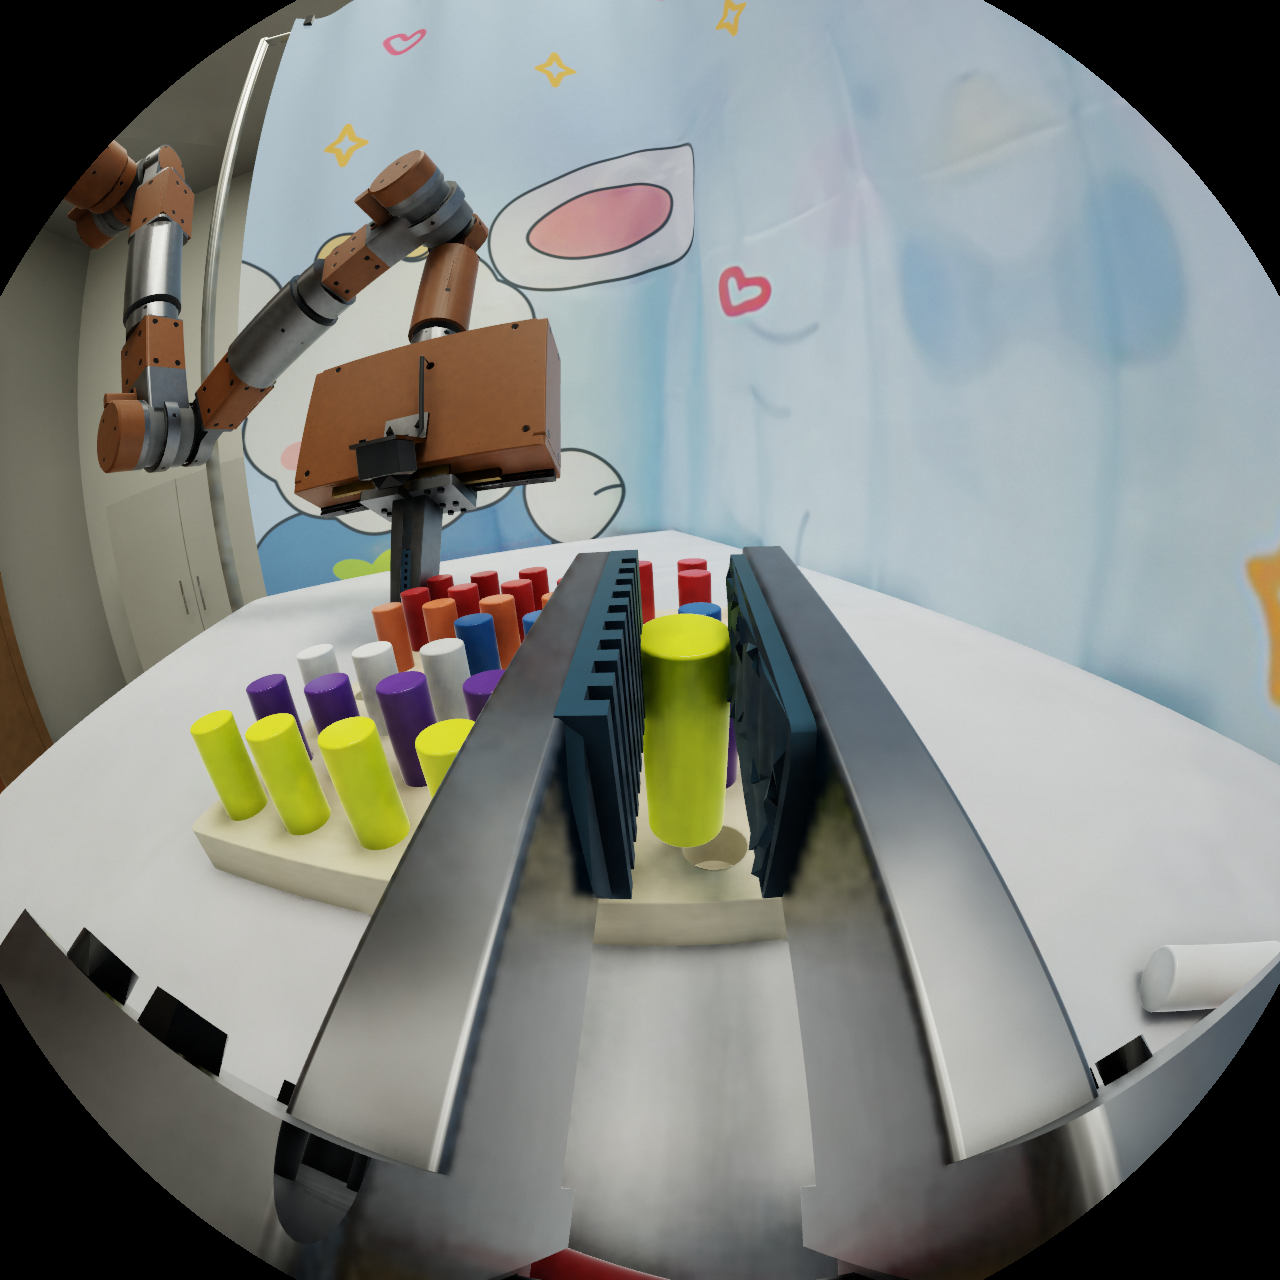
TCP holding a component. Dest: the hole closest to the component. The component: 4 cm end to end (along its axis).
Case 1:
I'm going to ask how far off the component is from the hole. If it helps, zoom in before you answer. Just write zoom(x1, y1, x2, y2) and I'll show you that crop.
zoom(450, 520, 930, 1000)
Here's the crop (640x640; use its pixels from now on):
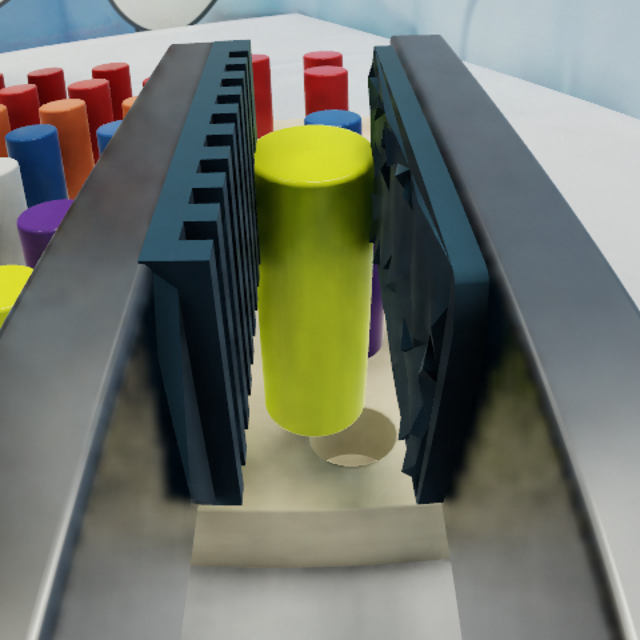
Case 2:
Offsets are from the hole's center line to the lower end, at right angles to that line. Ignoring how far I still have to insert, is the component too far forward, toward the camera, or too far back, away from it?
It's too far forward.
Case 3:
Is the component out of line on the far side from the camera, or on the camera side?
On the camera side, 5.2 mm.
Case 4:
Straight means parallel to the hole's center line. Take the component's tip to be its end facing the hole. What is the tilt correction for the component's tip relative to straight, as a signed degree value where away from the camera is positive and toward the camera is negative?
-7°
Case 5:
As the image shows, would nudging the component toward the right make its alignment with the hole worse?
No
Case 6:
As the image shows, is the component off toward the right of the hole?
No
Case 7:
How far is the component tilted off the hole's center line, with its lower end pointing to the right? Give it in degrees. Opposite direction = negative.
-1
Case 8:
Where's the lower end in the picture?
(315, 400)
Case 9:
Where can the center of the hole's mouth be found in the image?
(352, 434)
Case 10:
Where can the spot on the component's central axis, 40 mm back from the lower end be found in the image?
(311, 152)
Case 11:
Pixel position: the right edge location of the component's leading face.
(365, 400)
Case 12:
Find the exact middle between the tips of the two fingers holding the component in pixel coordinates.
(309, 138)
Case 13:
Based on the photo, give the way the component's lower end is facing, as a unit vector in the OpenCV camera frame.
[0.06, 0.88, 0.46]
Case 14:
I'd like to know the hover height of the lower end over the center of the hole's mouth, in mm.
11.9 mm
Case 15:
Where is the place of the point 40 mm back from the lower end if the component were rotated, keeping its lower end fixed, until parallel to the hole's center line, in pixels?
(307, 135)
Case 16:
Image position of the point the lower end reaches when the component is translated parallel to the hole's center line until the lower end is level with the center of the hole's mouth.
(315, 456)
